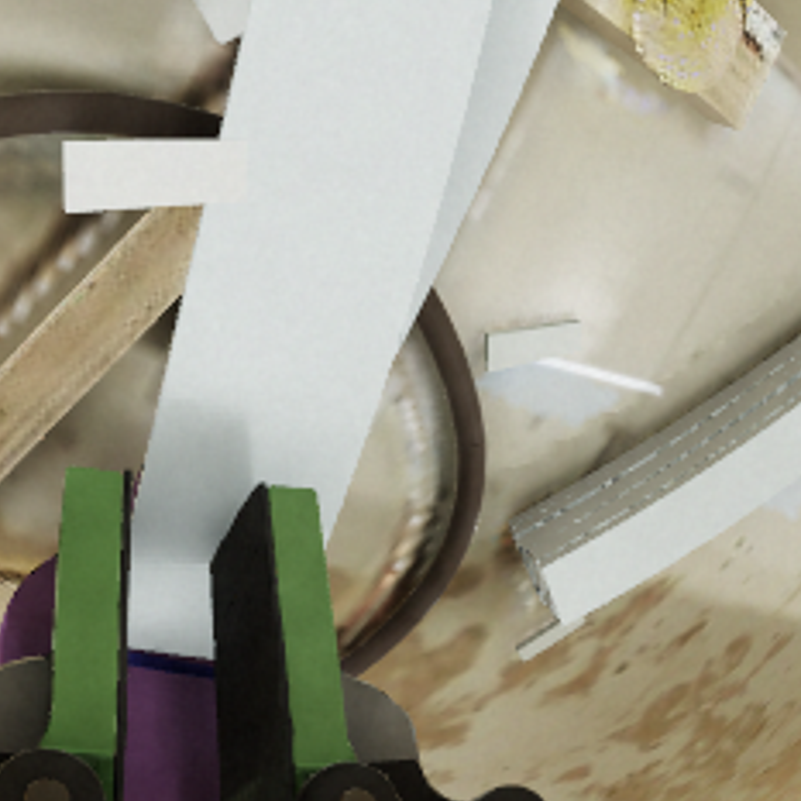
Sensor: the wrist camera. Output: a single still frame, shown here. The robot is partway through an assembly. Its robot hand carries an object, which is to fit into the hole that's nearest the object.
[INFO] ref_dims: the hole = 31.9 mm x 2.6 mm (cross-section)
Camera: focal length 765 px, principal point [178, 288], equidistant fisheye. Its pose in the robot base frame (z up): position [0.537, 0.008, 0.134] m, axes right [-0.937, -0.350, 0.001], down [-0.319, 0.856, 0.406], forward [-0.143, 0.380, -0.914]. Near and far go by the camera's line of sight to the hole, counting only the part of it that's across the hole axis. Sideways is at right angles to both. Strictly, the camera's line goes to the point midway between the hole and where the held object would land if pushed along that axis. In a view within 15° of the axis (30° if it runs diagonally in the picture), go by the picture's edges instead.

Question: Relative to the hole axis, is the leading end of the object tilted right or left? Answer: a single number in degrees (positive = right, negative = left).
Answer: 12

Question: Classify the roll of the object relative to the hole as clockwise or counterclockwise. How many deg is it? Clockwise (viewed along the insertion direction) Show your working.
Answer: Across its leading end, its midline runs from [103, 643] to [276, 663]
Matched to the hole, that would run from [103, 646] to [276, 660]
So it's rolled about 3° clockwise
=> Clockwise, 3 degrees

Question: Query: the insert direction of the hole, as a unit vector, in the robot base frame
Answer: [0.00, 1.00, 0.00]

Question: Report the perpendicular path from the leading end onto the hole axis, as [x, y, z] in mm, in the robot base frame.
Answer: [0.3, 0.0, 1.8]

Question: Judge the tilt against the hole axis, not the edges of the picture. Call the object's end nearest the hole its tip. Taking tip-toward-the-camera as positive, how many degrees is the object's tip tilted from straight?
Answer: 6 degrees

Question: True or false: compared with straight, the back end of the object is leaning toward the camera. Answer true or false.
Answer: false

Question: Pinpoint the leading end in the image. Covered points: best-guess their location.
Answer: [191, 655]

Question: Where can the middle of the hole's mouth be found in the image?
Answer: [186, 668]

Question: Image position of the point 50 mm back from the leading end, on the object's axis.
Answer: [267, 394]

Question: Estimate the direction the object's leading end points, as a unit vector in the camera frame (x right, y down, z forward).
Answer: [-0.21, 0.95, 0.22]

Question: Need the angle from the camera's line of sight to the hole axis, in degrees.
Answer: 42 degrees

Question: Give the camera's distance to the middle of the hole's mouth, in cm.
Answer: 13.7 cm

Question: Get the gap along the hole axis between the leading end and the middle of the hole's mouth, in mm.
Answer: 1.8 mm

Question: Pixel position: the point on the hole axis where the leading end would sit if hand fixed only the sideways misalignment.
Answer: [190, 662]

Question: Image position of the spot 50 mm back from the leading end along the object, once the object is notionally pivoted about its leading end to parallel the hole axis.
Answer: [323, 435]

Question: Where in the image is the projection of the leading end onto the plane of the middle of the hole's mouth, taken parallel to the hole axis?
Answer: [188, 661]
